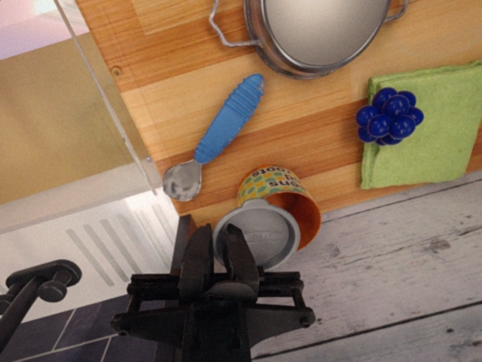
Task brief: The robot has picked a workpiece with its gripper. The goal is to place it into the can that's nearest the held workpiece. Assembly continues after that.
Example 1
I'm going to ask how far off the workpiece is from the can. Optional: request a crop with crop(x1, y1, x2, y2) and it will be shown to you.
crop(160, 110, 380, 330)
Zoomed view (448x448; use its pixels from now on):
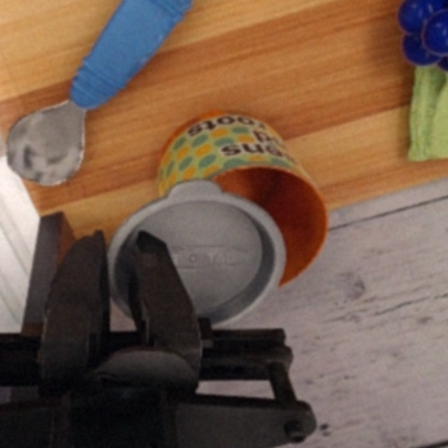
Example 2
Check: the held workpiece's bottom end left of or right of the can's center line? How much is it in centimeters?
left, 2.28 cm
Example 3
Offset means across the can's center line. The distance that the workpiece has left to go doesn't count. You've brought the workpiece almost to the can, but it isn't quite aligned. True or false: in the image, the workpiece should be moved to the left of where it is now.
False
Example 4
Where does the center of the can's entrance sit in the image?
(249, 235)
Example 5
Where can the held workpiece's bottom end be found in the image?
(193, 257)
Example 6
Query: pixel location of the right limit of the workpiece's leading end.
(263, 237)
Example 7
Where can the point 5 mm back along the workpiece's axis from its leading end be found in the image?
(195, 266)
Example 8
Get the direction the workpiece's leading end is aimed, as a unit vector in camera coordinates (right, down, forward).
[-0.08, -0.45, 0.89]
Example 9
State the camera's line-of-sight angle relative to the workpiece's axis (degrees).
40 degrees
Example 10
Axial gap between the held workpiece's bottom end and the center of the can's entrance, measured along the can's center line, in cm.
0.90 cm
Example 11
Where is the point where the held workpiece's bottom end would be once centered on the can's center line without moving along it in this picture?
(255, 250)
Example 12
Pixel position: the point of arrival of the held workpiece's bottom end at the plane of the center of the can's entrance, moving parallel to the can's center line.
(189, 242)
